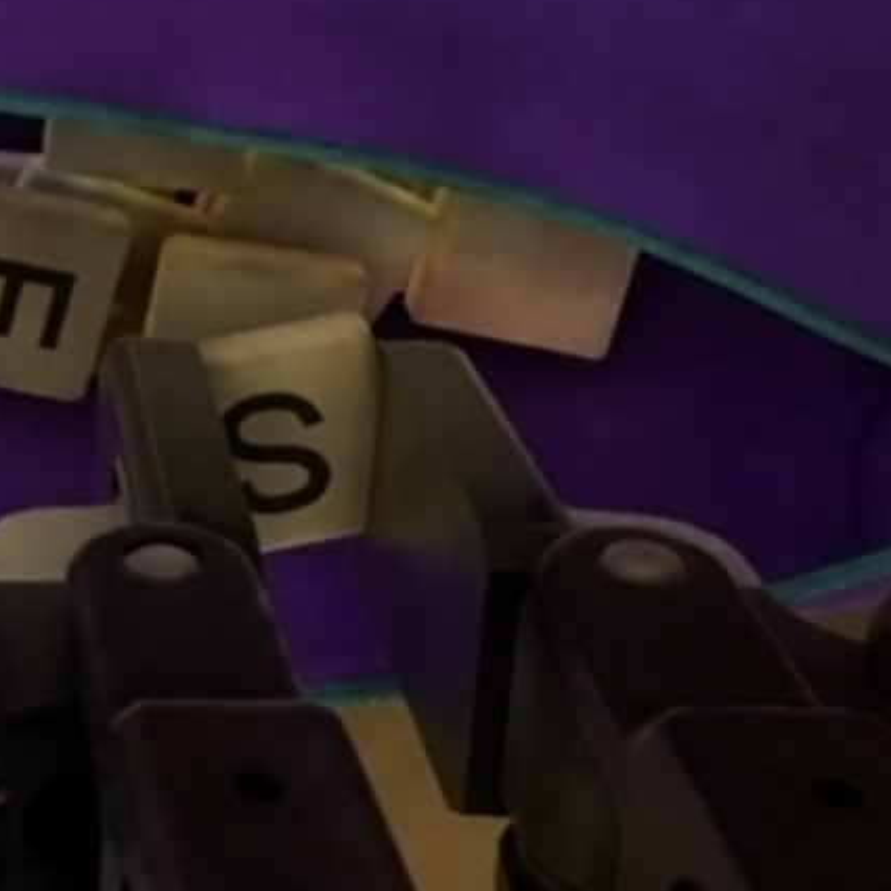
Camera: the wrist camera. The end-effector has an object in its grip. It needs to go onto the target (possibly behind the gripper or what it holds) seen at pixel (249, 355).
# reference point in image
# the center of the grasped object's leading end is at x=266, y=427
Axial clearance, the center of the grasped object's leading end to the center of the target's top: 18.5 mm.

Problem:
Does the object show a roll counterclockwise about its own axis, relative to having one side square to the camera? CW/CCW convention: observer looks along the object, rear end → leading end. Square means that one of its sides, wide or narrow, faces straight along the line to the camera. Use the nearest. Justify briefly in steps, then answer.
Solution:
Across its leading end, its midline runs from x=156, y=449 to x=378, y=404
Square to the camera, that would run from x=159, y=459 to x=376, y=393
So it's rolled about 7° clockwise
Final answer: No
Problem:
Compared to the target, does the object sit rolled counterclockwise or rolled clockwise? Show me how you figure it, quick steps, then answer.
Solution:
Across its leading end, its midline runs from x=156, y=449 to x=378, y=404
Matched to the target, that would run from x=156, y=413 to x=376, y=440
So it's rolled about 21° counterclockwise
Final answer: Counterclockwise
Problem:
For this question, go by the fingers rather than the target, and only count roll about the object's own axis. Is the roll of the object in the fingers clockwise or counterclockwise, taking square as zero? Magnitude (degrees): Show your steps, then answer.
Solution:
Across its leading end, its midline runs from x=156, y=449 to x=378, y=404
Square in the fingers, that would run from x=154, y=425 to x=379, y=429
So it's rolled about 14° counterclockwise
Final answer: Counterclockwise, 14°
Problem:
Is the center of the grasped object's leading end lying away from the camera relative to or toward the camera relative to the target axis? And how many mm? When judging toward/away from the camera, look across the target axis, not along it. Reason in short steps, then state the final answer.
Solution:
Leading end at x=266, y=427, target at x=249, y=355
Gap along the axis ≈ 18.5 mm
Pushed straight on, it lands at x=238, y=327
Its miss has a component of 30.9 px toward the camera
Scale that way ≈ 9.55 px/mm
Offset = 30.9 / 9.55 = 3.2 mm
Final answer: Toward, 3.2 mm
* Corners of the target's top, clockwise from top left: x=168, y=250, x=373, y=278, x=327, y=456, x=130, y=430
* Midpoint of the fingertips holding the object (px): x=268, y=447
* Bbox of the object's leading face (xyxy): [135, 305, 393, 542]
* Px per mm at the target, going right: 10.9
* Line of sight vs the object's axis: 30°
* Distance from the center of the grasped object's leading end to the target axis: 3.2 mm
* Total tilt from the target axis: 2°
